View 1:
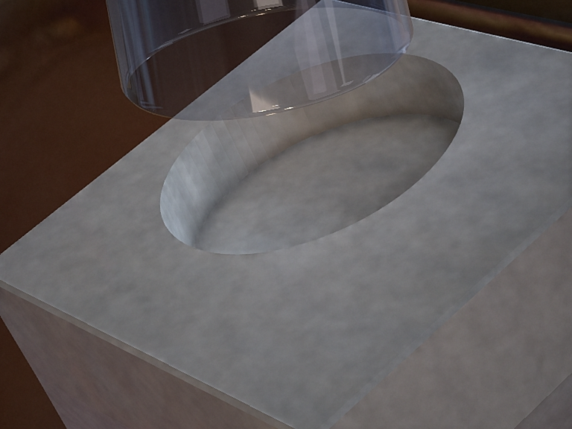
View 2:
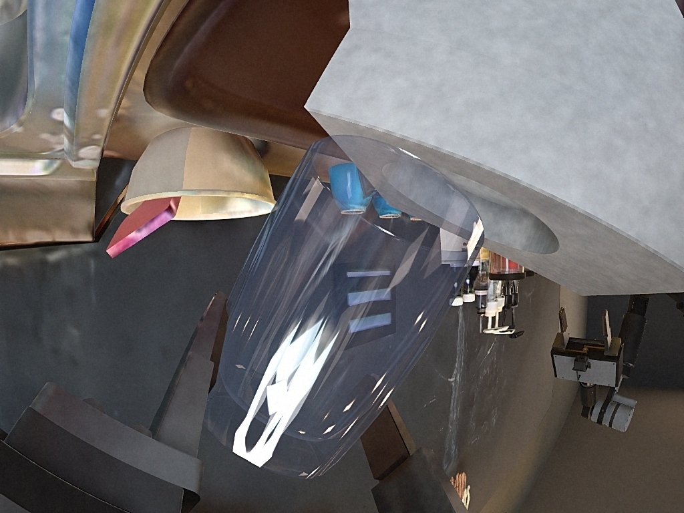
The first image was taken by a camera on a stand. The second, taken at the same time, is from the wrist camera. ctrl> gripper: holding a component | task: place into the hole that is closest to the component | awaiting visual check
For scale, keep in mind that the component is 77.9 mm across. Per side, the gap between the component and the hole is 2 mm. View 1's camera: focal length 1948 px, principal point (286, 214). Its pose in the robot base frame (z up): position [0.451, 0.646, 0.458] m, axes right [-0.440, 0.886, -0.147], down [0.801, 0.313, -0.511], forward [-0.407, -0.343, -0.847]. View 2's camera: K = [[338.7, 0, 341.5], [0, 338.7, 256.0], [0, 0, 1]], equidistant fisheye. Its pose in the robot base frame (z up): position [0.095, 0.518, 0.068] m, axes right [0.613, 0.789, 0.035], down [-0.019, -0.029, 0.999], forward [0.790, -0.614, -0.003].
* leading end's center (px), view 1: (267, 60)
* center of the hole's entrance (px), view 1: (309, 148)
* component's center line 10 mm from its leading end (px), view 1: (260, 25)
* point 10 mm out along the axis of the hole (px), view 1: (294, 116)
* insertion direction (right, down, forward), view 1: [0.37, 0.77, 0.52]
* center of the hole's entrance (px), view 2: (469, 211)
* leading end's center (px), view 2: (393, 200)
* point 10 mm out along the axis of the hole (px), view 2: (460, 233)
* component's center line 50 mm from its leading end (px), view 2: (330, 312)
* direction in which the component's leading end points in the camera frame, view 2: [0.49, -0.85, 0.19]
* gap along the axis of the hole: 11 mm
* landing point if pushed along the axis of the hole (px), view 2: (404, 176)
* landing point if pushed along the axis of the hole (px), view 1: (283, 95)
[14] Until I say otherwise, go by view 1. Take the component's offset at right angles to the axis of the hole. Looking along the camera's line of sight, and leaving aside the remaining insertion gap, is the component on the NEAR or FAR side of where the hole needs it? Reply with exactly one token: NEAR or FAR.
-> FAR
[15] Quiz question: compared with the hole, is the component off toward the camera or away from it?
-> Away from it
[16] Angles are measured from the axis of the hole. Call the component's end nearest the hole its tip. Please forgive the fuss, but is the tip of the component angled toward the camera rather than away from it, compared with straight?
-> Yes
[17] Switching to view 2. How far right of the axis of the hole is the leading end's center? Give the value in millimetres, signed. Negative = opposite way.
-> -30
